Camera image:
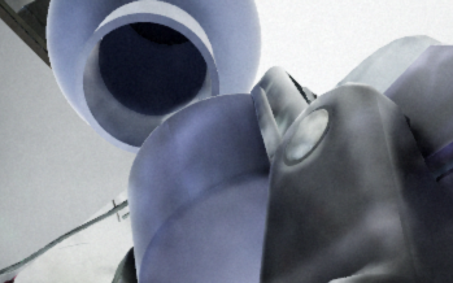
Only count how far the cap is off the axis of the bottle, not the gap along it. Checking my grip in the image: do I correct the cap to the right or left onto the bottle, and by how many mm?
Left, 18 mm
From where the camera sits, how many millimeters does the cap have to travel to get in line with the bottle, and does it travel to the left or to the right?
18 mm, to the left
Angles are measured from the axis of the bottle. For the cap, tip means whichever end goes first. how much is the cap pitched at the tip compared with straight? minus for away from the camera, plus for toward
+6°
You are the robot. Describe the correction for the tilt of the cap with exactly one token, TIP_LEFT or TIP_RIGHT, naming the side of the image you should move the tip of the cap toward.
TIP_RIGHT
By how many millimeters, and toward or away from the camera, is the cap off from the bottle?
12 mm away from the camera.
